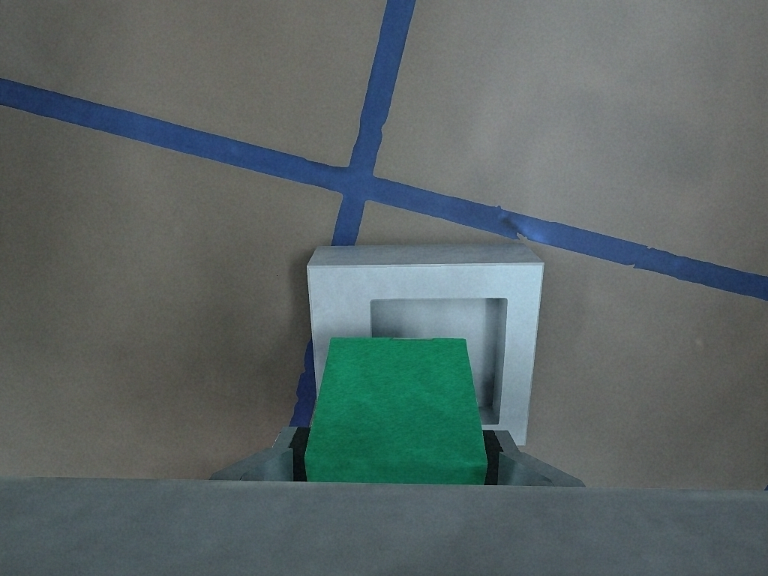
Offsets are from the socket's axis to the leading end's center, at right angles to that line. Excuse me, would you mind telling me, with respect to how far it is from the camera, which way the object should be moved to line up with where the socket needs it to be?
Nearer the camera
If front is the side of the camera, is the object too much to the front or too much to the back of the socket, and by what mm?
Too much to the back, 2 mm.
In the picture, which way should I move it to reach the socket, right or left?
right
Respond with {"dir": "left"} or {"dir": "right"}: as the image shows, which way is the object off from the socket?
{"dir": "left"}
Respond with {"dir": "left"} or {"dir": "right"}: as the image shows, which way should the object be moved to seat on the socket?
{"dir": "right"}
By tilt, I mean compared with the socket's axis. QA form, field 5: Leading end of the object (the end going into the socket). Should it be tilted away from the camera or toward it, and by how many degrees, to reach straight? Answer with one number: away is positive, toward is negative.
11.4°
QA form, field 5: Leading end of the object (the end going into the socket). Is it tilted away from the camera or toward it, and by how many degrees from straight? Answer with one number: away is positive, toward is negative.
-11.4°
